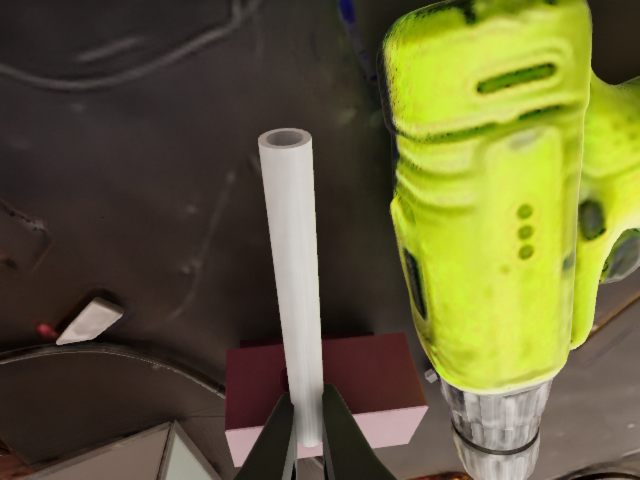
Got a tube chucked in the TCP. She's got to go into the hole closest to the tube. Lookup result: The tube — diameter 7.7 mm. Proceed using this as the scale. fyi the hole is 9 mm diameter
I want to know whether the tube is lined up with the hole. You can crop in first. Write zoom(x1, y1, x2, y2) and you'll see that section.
zoom(240, 290, 430, 480)
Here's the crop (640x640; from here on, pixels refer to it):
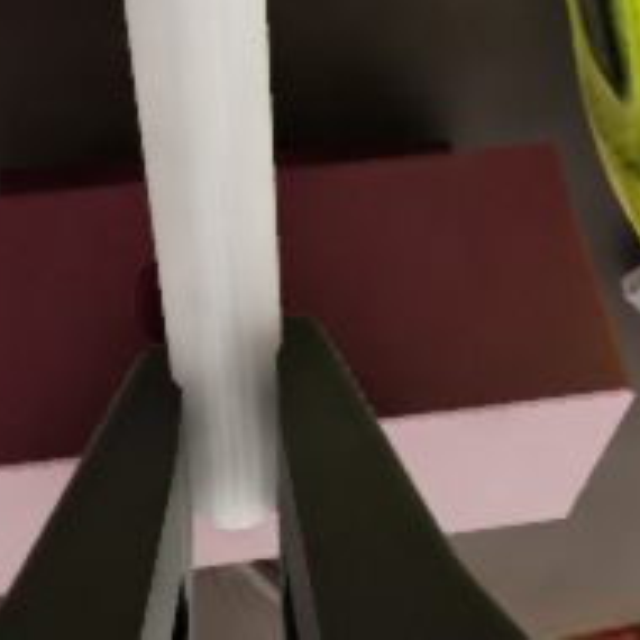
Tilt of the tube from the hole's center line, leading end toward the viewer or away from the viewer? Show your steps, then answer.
If it were straight, the tube would be seen about 20° from end-on
It's seen about 30° from end-on
Its rear end leans 30 - 20 = 10° away from the viewer, so its leading end points toward the viewer
So: Toward
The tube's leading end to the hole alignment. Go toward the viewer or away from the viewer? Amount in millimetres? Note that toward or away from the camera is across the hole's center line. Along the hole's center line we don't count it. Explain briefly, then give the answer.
Leading end at (236, 479), hole at (182, 299)
Gap along the axis ≈ 6.1 mm
Pushed straight in, it lands at (233, 508)
Its miss has a component of 206.0 px toward the viewer
Scale that way ≈ 11.95 px/mm
Offset = 206.0 / 11.95 = 17.2 mm
So: Away, 17.2 mm
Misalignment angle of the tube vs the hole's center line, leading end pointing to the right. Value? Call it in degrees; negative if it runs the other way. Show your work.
Leading end at (236, 479)
30 mm back along its center line: (214, 223)
If it were straight, that would be at (255, 293)
The difference has a component of 43.8 px to the left
At about 16.11 px/mm, that's 43.8 / 16.11 = 2.7 mm
Its rear end leans asin(2.7 / 30) = 5° that way, so its leading end points to the right
So: 5
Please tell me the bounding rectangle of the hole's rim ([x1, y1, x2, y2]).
[130, 251, 234, 349]
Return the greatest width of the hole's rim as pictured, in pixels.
104 px
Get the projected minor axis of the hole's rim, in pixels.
97 px
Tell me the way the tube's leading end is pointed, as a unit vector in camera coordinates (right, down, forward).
[0.03, 0.81, 0.59]
